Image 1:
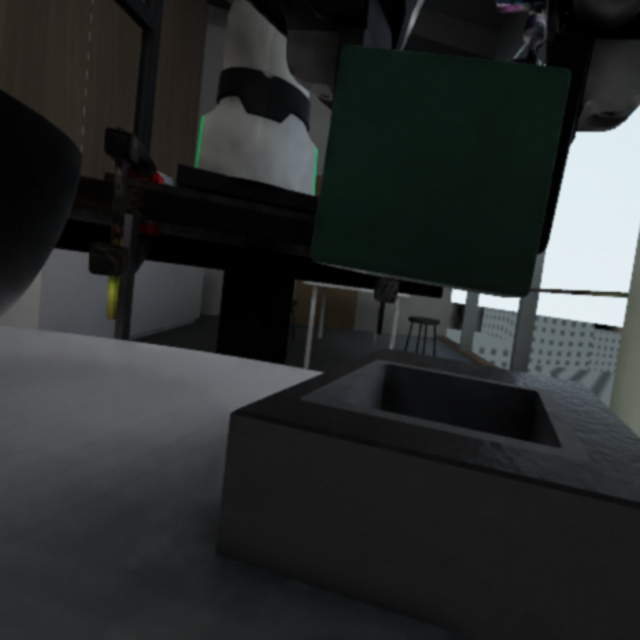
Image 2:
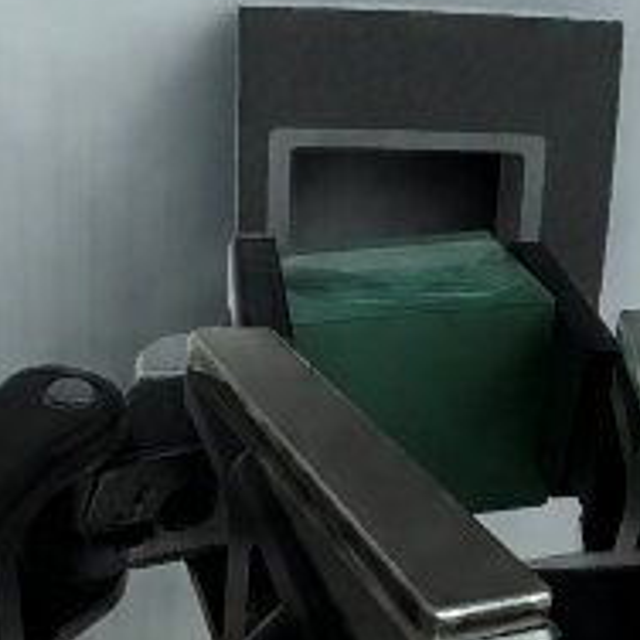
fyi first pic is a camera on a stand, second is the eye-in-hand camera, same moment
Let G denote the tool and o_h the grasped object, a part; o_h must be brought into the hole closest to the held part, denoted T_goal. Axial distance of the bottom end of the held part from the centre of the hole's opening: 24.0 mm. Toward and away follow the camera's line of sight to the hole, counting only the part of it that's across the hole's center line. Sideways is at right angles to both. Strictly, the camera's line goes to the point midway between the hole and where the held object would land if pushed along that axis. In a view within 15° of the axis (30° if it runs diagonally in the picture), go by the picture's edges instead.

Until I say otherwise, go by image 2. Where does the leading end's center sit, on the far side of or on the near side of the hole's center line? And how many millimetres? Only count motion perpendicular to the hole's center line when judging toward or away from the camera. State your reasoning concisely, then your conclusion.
Image 2: leading end at (378,330), hole at (404,249)
Image 1: leading end at (425,282), hole at (450,394)
Let g be the gap along the axis, d the offset away from image 2's camera, and s the offset to the right in image 2
s ≈ -10.1 mm
In image 2 it looks 9.3 mm out along the axis: 0.31 g + 0.95 d + 0.08 s = 9.3
In image 1 it looks 21.3 mm out along the axis: 0.96 g - 0.26 d + 0.11 s = 21.3
Solving: g = 24.1 mm, d = 2.8 mm
Final answer: far side, 2.8 mm
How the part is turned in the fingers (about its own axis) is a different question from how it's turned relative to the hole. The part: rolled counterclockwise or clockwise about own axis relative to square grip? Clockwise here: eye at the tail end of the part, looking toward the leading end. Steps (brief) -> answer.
Across its leading end, its midline runs from (264,340) to (488,320)
Square in the fingers, that would run from (264,329) to (488,332)
So it's rolled about 6° counterclockwise
Final answer: counterclockwise
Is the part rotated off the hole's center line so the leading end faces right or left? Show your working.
Leading end at (378,330)
30 mm back along its center line: (413,403)
If it were straight, that would be at (406,404)
The difference has a component of 7.1 px right
At about 7.3 px/mm, that's 7.1 / 7.3 = 1.0 mm
Its tail end leans asin(1.0 / 30) = 2° that way, so its leading end points left
Final answer: left
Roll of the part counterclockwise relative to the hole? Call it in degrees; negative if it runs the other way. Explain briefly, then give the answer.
Across its leading end, its midline runs from (264,340) to (488,320)
Matched to the hole, that would run from (264,330) to (488,331)
So it's rolled about 5° counterclockwise
Final answer: 5
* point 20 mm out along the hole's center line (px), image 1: (462,306)
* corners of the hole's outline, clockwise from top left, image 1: (324,398), (386,363), (537,391), (563,448)
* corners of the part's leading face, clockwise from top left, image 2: (258,247), (488,228), (488,407), (270,428)
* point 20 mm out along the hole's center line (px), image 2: (423,281)
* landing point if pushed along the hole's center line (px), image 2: (361,286)
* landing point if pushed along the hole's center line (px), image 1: (409,396)
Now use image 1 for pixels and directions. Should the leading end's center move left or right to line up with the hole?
right
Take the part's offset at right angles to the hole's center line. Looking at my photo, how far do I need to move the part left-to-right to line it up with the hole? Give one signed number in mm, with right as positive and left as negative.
+8.6 mm
